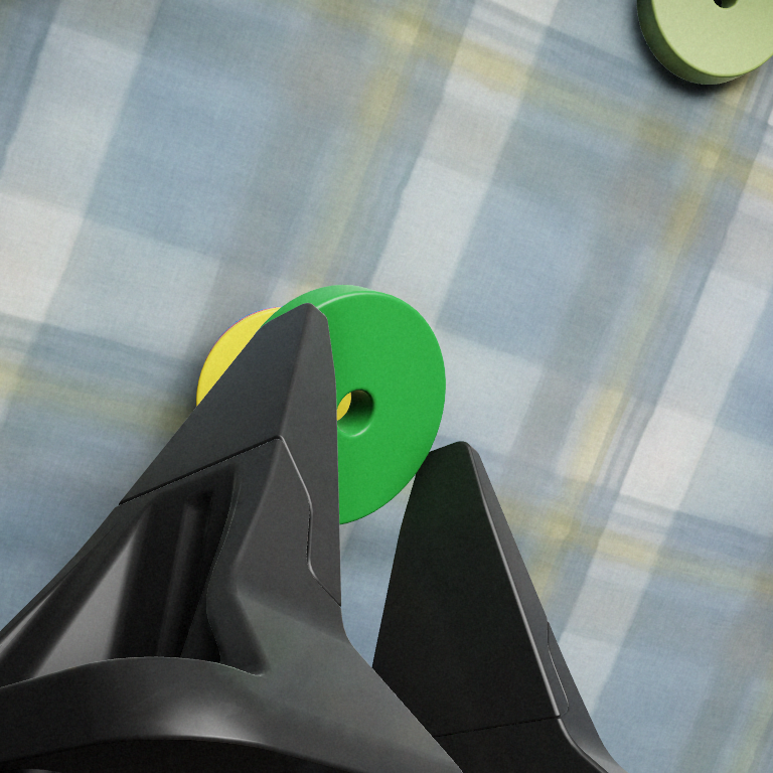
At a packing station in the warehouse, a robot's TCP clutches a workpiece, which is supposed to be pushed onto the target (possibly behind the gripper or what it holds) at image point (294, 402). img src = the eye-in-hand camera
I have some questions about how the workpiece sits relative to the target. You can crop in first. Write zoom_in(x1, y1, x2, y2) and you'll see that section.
zoom_in(90, 140, 570, 620)
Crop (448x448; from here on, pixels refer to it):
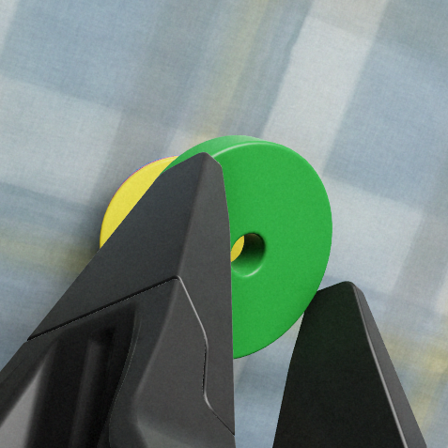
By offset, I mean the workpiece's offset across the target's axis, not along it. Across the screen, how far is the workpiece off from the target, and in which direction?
4.3 mm to the right
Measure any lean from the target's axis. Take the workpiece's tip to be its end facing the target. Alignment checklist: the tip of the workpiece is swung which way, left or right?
left
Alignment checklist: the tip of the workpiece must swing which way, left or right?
right
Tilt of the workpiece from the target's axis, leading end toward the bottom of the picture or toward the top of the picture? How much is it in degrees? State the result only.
up, 9.8°
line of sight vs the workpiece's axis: 38.3°
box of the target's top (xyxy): [98, 155, 277, 332]
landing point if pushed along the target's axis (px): [208, 225]
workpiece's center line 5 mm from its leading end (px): [240, 250]
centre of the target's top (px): [190, 245]
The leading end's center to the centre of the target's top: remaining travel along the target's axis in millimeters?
Can't tell exactly when looking along the axis: about 27 to 44 mm. A side view would help.
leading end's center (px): [225, 243]
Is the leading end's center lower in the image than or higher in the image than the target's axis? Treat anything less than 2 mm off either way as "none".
higher
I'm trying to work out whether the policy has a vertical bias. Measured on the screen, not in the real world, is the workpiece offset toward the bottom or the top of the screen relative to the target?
Top
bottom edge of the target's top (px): [192, 332]
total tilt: 28.5°
